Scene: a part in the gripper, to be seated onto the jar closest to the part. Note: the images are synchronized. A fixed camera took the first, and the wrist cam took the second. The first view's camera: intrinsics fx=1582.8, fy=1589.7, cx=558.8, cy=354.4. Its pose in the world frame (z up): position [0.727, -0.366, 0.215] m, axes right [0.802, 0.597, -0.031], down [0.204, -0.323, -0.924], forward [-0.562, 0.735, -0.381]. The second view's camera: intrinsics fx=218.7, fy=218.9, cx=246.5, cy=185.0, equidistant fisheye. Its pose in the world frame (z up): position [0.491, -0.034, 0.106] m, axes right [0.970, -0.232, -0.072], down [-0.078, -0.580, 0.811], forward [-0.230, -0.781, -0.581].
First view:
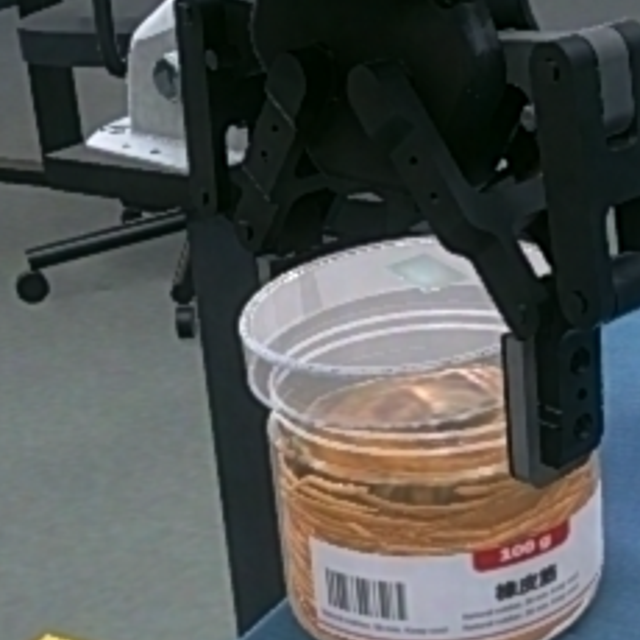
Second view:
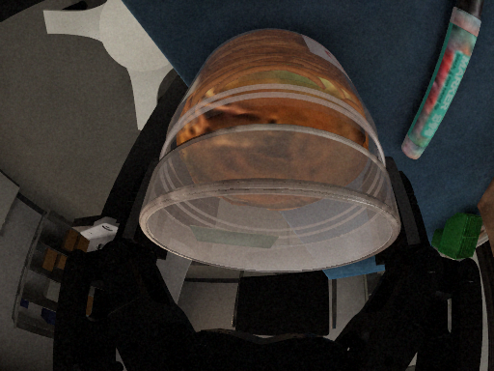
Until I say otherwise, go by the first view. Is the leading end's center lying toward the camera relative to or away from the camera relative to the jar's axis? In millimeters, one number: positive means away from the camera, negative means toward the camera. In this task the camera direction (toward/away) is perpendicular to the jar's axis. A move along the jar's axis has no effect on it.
-1.6

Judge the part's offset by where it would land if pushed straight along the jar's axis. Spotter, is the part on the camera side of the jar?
Yes

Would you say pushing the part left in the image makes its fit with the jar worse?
Yes

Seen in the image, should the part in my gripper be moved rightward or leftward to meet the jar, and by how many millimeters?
Rightward, 2.9 mm

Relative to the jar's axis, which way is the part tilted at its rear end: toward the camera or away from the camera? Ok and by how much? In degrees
toward, 2 degrees

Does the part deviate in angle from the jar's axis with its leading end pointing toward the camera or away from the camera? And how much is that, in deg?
away, 2 degrees

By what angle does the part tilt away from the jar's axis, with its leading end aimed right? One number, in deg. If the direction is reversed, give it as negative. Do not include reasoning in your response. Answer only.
4

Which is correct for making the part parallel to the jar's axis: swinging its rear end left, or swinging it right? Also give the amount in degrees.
right, 4 degrees

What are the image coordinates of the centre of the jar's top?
(431, 366)

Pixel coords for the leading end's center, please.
(418, 351)

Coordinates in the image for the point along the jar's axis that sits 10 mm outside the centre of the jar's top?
(428, 328)

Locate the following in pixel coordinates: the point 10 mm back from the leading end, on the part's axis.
(412, 313)

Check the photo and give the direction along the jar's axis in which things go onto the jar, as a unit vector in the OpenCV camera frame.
[0.03, 0.92, 0.38]

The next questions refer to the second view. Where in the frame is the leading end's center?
(270, 212)

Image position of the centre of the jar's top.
(272, 195)

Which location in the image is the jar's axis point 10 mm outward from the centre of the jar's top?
(271, 221)

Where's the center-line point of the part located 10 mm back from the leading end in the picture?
(269, 239)

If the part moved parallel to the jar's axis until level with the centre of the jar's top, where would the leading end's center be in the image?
(270, 200)

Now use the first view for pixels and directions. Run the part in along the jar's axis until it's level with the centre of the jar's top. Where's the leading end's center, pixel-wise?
(419, 369)
